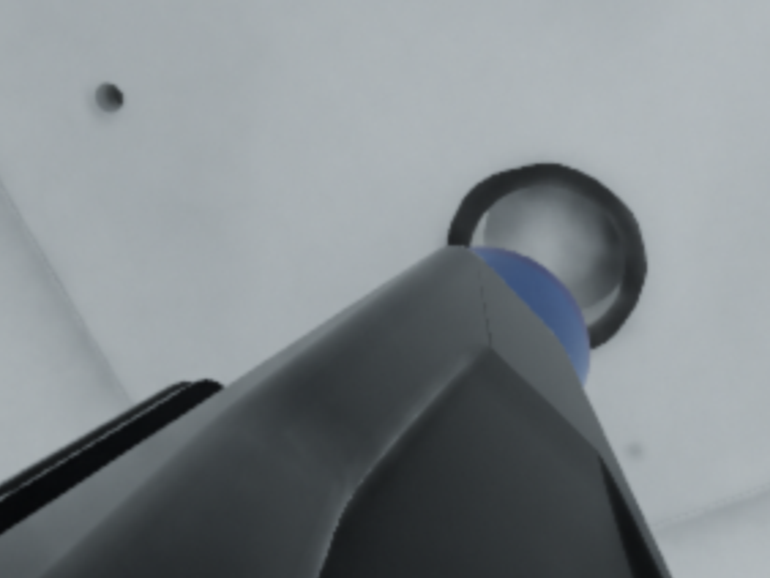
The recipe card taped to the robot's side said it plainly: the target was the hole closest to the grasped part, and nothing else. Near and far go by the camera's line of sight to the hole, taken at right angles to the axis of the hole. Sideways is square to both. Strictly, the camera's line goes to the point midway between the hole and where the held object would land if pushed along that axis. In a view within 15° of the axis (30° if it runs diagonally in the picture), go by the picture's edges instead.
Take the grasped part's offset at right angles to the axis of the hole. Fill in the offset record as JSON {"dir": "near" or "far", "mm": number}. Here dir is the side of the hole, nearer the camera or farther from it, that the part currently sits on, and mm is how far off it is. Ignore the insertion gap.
{"dir": "near", "mm": 6}
